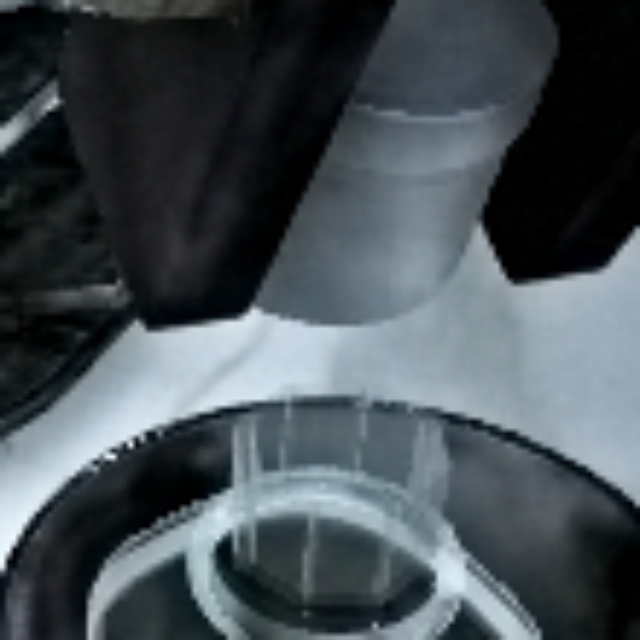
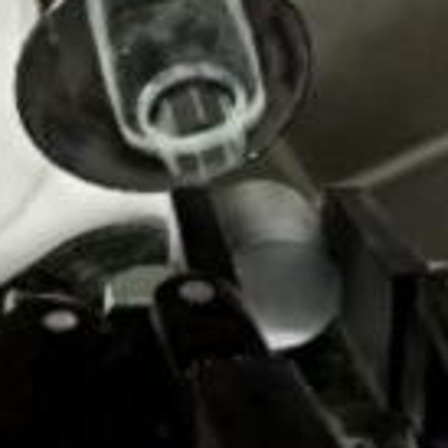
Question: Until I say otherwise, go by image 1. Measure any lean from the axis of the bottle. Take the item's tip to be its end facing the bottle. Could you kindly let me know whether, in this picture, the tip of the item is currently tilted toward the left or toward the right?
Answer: The tip is tilted toward the left.
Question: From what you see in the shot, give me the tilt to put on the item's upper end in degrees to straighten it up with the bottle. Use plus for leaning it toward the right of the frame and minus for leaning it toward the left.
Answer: -10.1°
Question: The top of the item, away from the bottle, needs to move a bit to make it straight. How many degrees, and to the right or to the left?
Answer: 10.1° to the left
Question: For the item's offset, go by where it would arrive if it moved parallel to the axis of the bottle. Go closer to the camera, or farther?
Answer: Farther.
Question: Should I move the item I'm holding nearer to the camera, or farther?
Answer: I should move it farther.
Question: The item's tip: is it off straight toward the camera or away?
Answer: Away, by 10.2°.
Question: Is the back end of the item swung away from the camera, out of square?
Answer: No
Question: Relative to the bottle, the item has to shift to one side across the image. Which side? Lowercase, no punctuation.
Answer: right
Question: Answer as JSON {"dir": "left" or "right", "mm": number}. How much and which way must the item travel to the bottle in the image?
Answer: {"dir": "right", "mm": 5}
